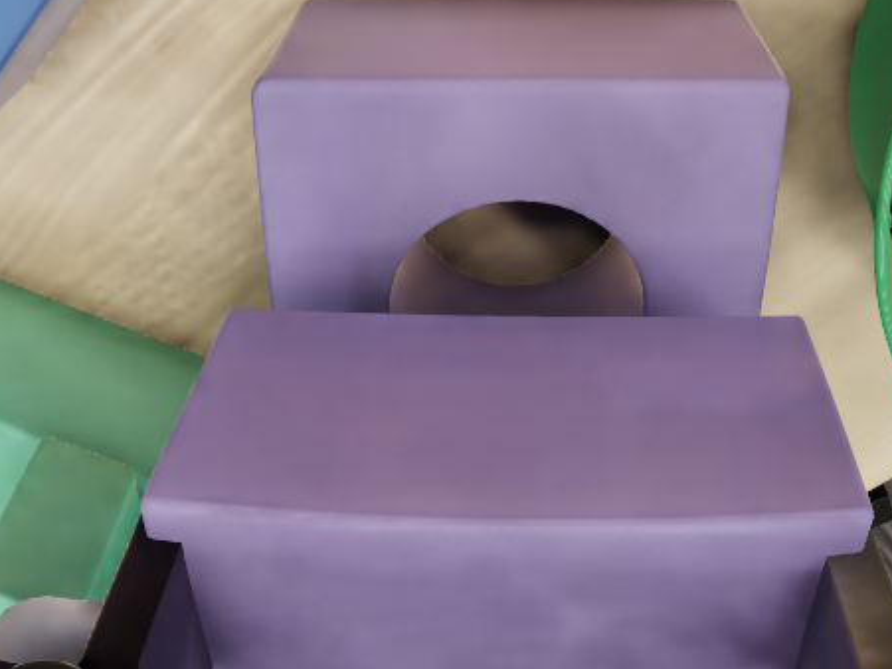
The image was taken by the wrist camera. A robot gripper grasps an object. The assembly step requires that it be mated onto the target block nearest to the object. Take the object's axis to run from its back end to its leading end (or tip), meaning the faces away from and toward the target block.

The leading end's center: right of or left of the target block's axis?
left
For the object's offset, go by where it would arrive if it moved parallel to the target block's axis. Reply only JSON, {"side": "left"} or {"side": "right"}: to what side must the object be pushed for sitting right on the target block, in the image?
{"side": "right"}
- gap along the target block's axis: 20.0 mm
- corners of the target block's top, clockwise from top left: [244, 77], [796, 80], [731, 493], [291, 488]
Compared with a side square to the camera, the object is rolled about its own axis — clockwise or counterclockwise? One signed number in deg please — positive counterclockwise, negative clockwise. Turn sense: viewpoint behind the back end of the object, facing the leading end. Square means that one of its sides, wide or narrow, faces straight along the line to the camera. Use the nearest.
0
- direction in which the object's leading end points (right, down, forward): [0.07, -0.38, 0.92]
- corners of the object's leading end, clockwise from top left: [224, 303], [804, 310], [761, 520], [258, 511]
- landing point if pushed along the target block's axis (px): [512, 344]
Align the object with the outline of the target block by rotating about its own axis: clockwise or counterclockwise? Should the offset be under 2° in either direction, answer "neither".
neither
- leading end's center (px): [512, 427]
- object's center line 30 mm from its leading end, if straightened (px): [511, 589]
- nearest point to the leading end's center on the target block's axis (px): [517, 397]
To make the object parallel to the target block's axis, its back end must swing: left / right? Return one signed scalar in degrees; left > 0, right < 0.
-1
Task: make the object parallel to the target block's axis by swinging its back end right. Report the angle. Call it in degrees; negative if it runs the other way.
1
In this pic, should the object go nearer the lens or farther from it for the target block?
Nearer
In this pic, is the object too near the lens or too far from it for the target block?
Too far
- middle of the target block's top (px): [517, 315]
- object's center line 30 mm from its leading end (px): [507, 589]
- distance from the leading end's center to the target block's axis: 5.4 mm
